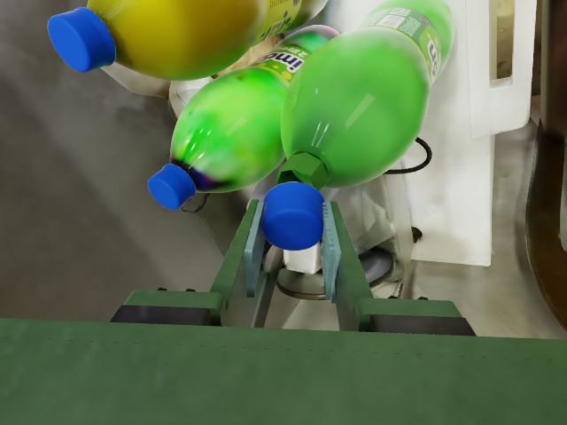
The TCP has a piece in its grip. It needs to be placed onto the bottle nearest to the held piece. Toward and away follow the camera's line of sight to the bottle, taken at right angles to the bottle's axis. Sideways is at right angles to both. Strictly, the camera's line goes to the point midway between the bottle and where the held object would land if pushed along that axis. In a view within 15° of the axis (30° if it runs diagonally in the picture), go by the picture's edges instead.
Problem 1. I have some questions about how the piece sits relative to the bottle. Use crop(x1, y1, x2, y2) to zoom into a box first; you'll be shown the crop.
crop(240, 140, 360, 260)
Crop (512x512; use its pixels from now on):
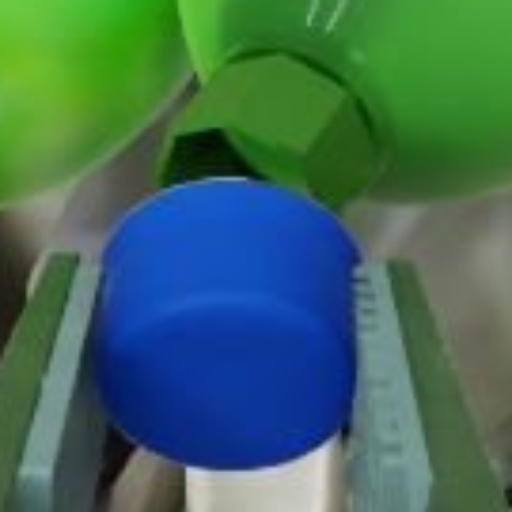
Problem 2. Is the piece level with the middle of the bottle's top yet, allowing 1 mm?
No
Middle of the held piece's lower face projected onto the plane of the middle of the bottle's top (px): (272, 222)
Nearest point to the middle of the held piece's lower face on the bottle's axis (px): (195, 256)
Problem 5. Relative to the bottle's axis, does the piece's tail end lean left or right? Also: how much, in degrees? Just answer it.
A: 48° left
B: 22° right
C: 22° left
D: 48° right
B
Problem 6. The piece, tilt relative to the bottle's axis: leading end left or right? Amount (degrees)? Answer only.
22° left
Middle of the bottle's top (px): (238, 199)
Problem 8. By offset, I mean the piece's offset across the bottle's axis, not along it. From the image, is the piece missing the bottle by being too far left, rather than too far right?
No
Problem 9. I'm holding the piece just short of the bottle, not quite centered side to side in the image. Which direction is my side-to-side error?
Rightward.
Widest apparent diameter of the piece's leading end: 264 px
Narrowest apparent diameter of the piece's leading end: 192 px
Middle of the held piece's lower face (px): (231, 280)
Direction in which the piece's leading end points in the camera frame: [0.05, -0.70, 0.71]
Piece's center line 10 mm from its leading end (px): (228, 340)
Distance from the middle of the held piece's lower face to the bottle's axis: 5.2 mm
